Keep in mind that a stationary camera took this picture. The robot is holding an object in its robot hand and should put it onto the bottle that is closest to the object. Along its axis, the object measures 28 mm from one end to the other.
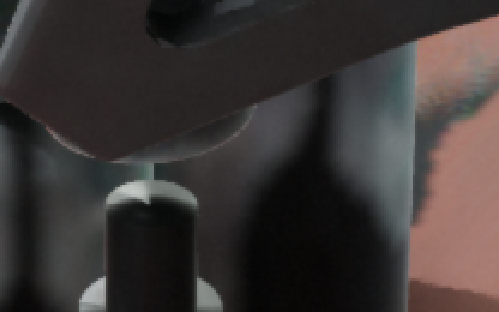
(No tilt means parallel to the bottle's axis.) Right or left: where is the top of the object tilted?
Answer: left
